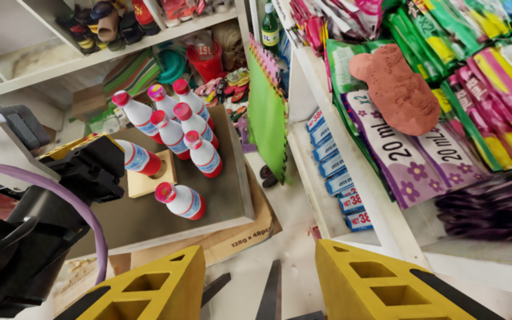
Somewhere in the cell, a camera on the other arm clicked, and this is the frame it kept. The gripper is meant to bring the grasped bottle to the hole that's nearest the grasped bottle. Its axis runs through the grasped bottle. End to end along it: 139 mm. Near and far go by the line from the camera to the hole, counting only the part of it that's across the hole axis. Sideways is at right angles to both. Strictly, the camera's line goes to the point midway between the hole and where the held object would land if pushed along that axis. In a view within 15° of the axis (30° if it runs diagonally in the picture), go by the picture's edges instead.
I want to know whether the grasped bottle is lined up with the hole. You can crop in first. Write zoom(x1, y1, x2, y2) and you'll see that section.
zoom(90, 110, 190, 210)
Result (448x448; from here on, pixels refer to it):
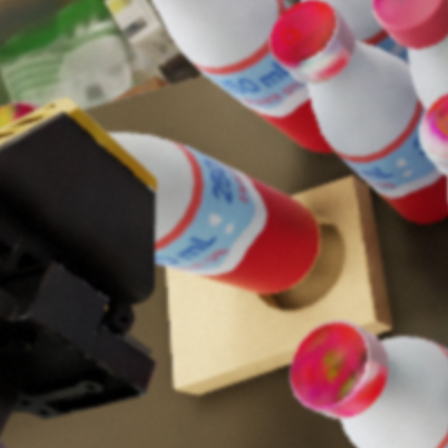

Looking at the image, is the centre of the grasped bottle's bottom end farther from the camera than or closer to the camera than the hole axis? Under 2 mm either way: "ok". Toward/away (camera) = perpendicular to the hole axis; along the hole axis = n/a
Farther

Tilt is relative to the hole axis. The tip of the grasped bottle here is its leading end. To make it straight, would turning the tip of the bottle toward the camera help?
Yes

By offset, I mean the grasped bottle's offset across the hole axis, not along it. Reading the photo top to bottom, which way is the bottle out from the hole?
Toward the top

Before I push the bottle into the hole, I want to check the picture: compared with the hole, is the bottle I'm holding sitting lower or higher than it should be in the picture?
higher
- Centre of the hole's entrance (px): (298, 261)
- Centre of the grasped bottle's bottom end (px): (278, 247)
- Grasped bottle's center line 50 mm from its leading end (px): (203, 217)
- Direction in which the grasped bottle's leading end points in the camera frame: [0.11, 0.27, 0.96]
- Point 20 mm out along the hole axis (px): (271, 248)
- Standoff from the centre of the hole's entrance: 4.4 mm
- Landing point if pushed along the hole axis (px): (283, 250)
